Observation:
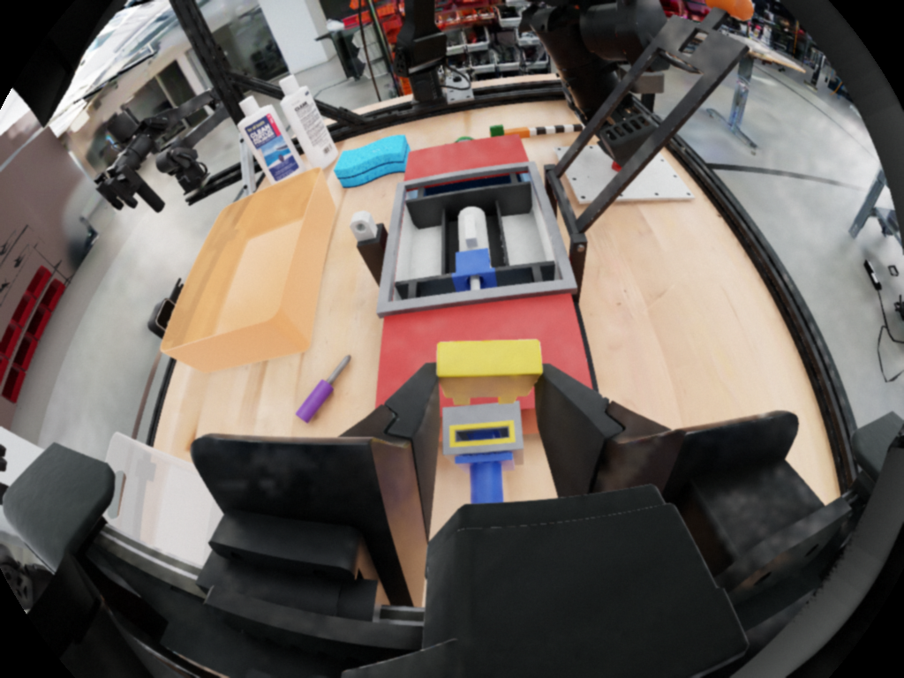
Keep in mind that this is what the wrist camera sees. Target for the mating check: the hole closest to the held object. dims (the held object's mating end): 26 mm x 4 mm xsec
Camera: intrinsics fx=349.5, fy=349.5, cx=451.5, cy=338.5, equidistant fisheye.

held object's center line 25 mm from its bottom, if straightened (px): (476, 379)
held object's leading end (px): (483, 401)
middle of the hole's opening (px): (481, 434)
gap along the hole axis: 0.0297 m
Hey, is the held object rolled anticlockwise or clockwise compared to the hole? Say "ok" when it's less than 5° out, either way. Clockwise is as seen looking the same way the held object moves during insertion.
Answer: ok
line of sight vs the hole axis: 17°
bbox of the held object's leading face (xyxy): [456, 398, 511, 405]
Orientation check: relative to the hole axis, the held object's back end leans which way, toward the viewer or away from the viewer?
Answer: toward
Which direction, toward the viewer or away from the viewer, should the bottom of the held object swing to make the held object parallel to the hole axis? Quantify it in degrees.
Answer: 11° toward
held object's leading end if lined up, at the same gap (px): (473, 416)
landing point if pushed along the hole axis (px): (490, 421)
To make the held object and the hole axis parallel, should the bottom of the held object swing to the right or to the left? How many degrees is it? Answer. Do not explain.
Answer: 5° right
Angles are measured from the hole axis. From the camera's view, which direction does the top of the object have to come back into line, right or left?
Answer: Left
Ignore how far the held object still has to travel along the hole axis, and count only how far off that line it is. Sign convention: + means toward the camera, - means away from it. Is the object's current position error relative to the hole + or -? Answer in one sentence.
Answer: The error is -.
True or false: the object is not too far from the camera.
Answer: False
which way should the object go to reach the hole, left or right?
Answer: left
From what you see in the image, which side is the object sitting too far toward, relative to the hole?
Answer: The right
